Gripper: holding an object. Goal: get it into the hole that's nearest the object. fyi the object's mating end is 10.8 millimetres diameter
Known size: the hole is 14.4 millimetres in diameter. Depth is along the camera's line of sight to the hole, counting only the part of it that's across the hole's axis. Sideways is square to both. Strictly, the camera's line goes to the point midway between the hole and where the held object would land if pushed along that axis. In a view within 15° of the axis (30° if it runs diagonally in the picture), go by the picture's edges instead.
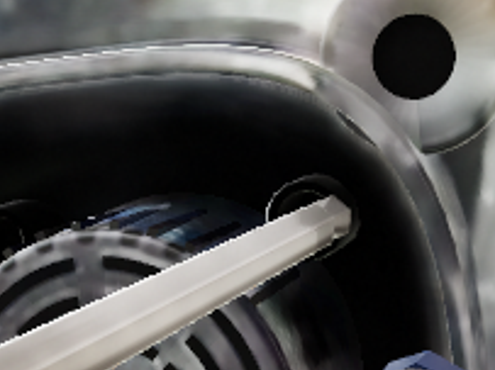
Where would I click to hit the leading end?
[336, 215]

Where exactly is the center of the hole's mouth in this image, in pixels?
[304, 221]

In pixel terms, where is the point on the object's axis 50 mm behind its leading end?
[252, 257]

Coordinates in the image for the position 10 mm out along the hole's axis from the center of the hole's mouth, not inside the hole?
[294, 226]

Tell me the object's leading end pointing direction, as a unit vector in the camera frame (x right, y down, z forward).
[0.38, -0.19, 0.91]

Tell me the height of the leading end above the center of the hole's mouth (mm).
2 mm

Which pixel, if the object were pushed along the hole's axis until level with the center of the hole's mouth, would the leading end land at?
[338, 214]

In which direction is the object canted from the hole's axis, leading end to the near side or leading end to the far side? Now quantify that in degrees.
near side, 6.9°

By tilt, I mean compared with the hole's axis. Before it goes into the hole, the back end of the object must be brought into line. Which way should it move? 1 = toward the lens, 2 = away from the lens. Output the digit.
1

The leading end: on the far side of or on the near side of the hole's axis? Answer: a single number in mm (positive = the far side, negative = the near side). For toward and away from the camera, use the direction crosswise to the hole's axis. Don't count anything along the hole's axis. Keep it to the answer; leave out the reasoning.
-8

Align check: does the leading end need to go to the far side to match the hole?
yes

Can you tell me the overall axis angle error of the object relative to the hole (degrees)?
6.9°
